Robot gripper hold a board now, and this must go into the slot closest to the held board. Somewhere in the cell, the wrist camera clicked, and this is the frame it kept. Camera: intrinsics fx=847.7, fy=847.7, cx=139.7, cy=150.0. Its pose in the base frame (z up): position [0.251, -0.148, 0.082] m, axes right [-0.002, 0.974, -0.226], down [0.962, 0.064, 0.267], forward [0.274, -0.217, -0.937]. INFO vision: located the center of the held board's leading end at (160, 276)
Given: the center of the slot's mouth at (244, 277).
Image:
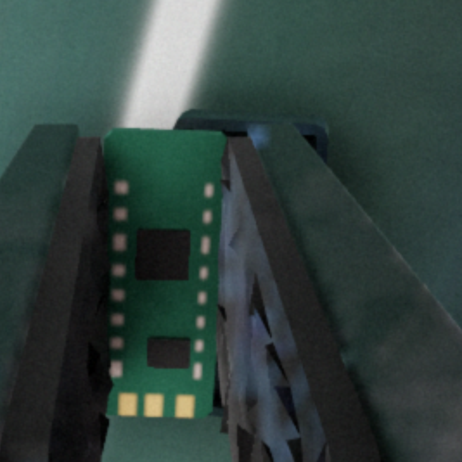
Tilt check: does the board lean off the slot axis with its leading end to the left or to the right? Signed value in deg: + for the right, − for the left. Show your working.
Leading end at (160, 276)
10 mm back along its center line: (163, 331)
If it were straight, that would be at (135, 326)
The difference has a component of 27.2 px to the right
At about 12.29 px/mm, that's 27.2 / 12.29 = 2.2 mm
Its rear end leans asin(2.2 / 10) = 13° that way, so its leading end points to the left
So: -13
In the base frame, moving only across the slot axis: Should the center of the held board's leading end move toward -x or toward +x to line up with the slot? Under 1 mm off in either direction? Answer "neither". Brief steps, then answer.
Move to the right ≈ 7.6 mm, along [0.30, 0.95, 0.00]
Move further from the camera ≈ 1.2 mm, along [0.95, -0.30, 0.00]
x: 7.6 × 0.3 + 1.2 × 0.95 = 3.4 mm
So: +x
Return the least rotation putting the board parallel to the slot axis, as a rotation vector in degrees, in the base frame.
[13, -2, 0]
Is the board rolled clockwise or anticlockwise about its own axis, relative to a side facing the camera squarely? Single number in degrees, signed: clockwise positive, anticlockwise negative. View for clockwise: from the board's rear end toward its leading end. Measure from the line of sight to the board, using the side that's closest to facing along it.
5
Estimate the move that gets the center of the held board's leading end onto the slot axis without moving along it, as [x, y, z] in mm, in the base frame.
[3.5, 6.8, 0.0]
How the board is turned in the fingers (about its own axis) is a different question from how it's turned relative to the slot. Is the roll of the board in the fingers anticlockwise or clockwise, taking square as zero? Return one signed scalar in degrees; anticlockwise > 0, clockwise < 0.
-2
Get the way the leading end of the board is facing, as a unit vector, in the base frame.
[-0.03, -0.22, -0.97]
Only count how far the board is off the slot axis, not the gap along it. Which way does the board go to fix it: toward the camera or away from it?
Away from the camera, 1.2 mm.
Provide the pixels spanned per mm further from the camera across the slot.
8.9
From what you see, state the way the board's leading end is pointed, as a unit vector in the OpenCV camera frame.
[0.00, -0.30, 0.95]
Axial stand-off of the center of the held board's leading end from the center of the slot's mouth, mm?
9.3 mm
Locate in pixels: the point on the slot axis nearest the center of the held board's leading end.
(233, 318)
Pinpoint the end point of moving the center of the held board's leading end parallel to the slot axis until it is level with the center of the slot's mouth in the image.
(179, 240)
